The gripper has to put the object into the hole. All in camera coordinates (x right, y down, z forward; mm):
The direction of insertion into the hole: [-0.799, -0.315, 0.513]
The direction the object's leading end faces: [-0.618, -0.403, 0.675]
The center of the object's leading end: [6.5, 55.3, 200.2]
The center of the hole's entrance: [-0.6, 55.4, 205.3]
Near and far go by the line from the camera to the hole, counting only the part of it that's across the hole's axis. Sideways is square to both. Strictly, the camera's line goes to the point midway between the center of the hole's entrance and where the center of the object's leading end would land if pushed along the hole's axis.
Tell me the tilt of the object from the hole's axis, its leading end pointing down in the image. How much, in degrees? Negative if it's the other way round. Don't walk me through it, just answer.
-11

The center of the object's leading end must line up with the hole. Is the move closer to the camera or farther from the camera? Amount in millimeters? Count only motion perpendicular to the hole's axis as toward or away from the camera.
farther, 1.7 mm

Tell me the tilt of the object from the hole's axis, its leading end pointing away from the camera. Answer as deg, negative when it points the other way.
10

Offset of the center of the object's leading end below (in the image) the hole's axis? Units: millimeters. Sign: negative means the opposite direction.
-2.3
